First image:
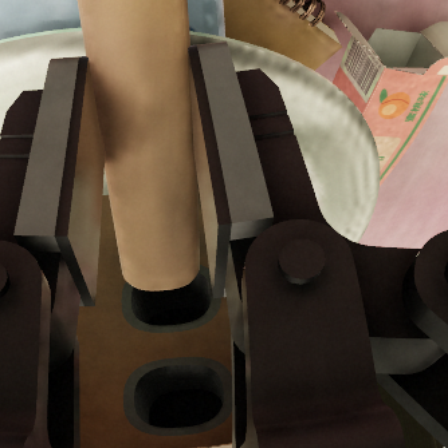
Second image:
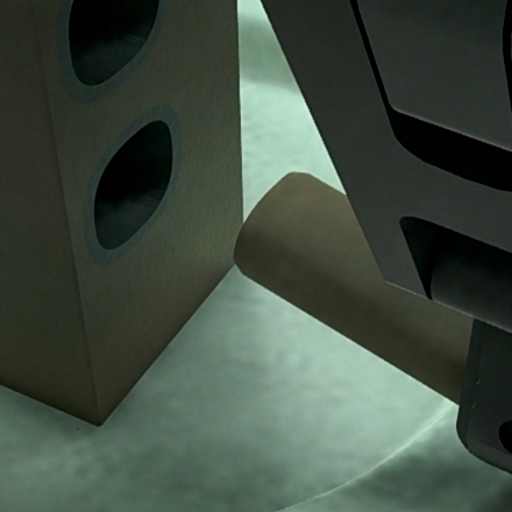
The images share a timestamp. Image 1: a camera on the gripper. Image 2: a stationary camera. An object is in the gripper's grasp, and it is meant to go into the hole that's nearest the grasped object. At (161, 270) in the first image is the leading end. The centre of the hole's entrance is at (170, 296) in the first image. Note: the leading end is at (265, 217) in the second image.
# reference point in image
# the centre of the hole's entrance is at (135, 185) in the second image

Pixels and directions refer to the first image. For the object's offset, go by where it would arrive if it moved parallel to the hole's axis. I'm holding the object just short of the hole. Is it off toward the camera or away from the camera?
It's off toward the camera.
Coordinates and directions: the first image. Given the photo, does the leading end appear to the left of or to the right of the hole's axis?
Left
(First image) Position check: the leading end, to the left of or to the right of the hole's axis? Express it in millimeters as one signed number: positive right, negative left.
-0.7
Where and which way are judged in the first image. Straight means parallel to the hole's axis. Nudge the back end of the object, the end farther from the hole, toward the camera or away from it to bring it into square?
Toward the camera
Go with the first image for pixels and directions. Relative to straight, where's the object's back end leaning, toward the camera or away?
It's leaning away from the camera.
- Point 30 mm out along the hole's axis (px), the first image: (158, 246)
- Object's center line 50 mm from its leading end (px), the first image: (143, 96)
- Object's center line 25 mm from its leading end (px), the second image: (413, 305)
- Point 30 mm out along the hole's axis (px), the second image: (313, 248)
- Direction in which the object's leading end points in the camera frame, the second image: [-0.83, -0.52, 0.20]
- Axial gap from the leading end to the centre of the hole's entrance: 22.1 mm
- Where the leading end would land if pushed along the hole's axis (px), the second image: (135, 171)
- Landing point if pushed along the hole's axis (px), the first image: (170, 304)
